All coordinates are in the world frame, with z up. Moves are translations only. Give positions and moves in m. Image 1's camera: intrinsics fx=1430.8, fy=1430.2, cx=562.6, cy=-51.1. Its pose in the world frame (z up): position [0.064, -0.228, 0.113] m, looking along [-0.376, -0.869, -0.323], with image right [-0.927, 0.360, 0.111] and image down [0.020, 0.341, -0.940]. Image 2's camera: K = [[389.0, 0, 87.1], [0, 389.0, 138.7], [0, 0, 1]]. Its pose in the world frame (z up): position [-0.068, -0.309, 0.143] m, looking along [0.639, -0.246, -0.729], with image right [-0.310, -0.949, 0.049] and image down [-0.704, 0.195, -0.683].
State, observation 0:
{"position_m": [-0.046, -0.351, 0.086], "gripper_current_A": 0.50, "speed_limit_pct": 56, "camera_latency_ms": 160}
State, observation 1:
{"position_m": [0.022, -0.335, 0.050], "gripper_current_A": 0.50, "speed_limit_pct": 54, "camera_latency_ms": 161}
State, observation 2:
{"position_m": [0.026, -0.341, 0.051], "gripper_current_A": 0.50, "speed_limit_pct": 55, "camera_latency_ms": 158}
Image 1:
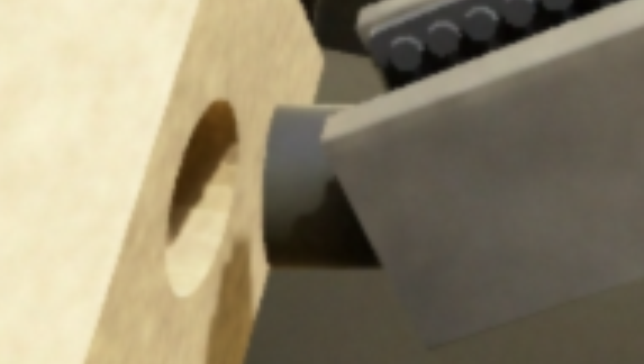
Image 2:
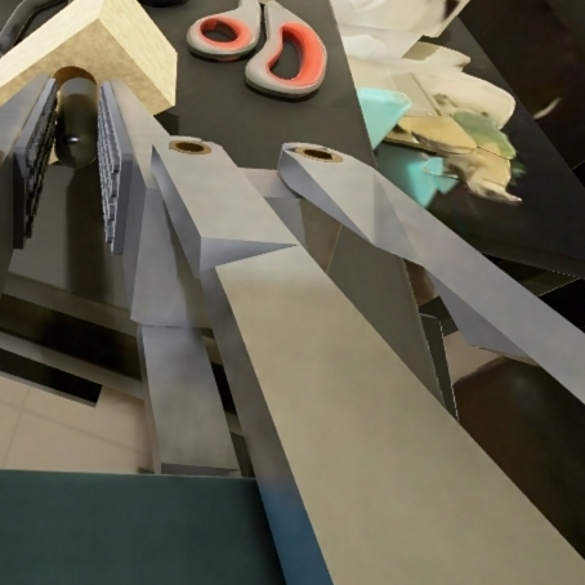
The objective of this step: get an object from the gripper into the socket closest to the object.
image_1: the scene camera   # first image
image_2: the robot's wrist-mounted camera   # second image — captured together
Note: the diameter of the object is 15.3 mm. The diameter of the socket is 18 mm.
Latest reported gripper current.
0.50 A
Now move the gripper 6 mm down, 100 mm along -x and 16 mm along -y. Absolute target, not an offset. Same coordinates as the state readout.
[-0.074, -0.357, 0.045]
